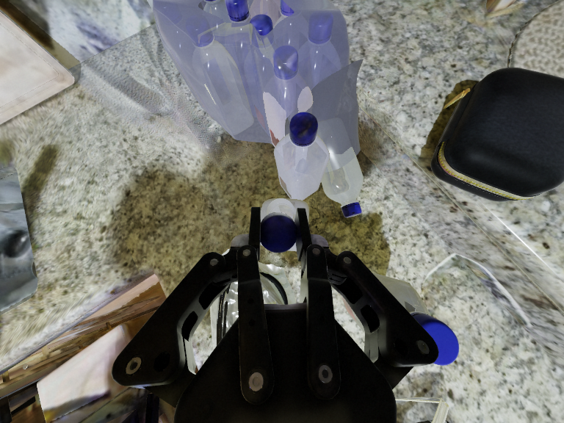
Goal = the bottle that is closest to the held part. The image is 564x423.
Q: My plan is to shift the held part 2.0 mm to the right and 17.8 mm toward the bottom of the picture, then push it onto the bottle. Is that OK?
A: No. That move goes the wrong way. Tilt the held part's top 8 degrees to the left and 23 degrees toward the top of the picture, pivoting on its leading end. Move the held part 2.0 mm to the right and 17.8 mm toward the top of the picture. Then push it straight on.
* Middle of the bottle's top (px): (280, 211)
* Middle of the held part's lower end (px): (277, 229)
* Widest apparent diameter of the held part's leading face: 36 px
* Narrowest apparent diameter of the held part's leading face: 34 px
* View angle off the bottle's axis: 14 degrees
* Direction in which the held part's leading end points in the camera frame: [-0.08, -0.17, 0.98]
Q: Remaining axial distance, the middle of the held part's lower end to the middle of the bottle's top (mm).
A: Unclear when looking along the axis: probably 4 to 21 mm. A side view would help.
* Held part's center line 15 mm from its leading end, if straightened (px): (275, 226)
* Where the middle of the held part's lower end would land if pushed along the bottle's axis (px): (278, 230)
